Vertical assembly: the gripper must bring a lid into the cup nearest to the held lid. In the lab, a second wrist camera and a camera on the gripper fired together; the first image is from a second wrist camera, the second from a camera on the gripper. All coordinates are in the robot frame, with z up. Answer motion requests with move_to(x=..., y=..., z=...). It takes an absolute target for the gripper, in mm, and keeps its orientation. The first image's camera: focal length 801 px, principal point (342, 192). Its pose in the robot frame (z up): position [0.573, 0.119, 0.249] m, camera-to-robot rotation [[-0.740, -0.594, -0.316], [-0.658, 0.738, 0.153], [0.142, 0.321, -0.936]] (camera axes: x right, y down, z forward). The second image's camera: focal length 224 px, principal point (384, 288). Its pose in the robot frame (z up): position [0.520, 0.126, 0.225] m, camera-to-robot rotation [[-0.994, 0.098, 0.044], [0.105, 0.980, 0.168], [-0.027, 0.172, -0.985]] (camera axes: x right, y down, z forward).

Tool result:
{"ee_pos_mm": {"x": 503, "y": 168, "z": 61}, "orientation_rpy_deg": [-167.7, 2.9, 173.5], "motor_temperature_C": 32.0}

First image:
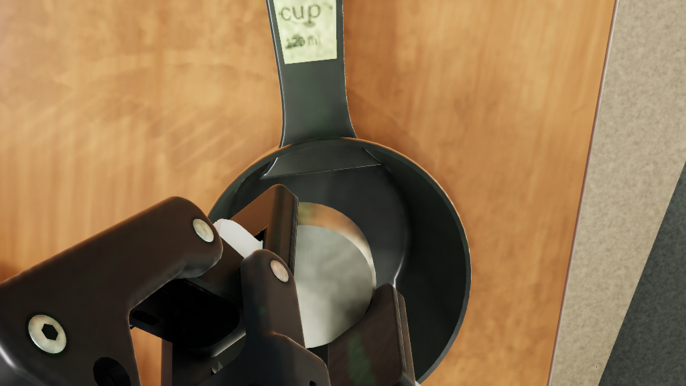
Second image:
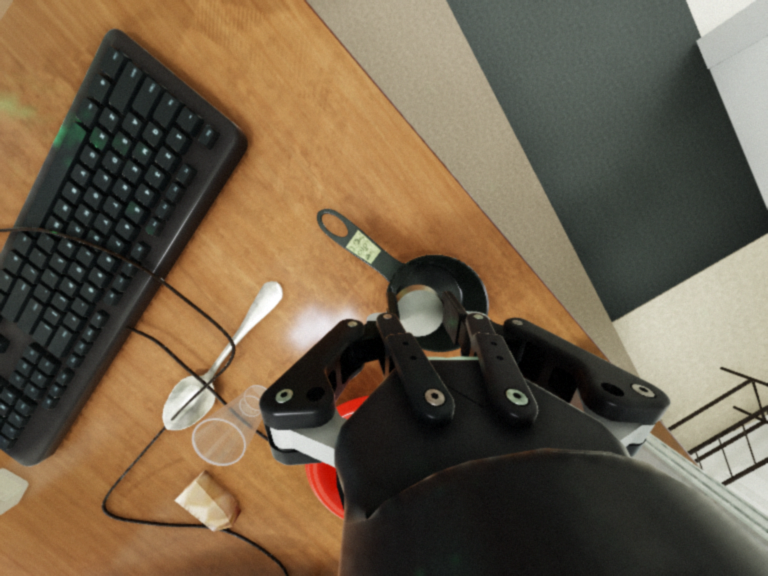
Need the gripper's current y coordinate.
168 mm
